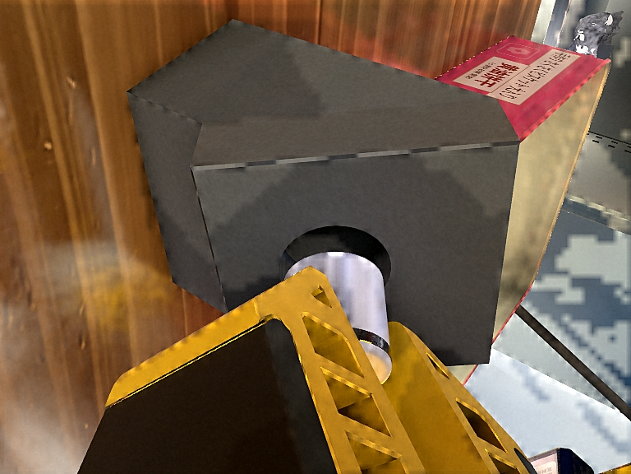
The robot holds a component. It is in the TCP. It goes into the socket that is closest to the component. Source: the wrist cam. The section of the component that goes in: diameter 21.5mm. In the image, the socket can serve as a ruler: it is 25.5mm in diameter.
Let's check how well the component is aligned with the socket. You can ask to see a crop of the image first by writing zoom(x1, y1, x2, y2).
zoom(230, 150, 440, 360)
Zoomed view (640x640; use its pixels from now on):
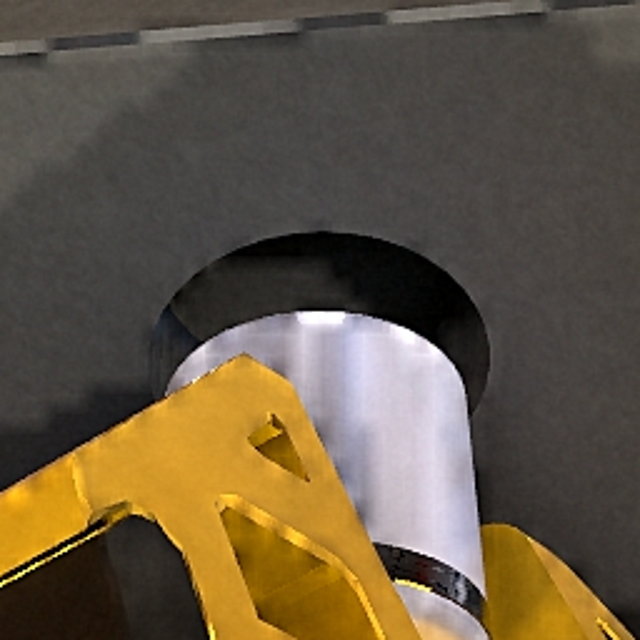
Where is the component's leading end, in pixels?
(314, 400)
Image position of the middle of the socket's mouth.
(318, 368)
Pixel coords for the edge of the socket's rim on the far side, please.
(324, 489)
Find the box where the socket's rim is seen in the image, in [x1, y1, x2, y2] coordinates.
[148, 232, 489, 488]
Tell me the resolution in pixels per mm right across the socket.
13.4
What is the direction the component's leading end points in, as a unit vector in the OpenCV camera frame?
[-0.01, -0.76, 0.65]
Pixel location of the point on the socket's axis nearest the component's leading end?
(321, 417)
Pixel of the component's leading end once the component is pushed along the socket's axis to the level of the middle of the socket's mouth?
(312, 351)
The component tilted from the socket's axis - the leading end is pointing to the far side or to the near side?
near side
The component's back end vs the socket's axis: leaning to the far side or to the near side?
far side
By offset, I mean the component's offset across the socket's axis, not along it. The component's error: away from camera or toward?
Toward the camera.
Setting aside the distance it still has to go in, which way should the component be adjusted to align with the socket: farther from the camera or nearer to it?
Farther
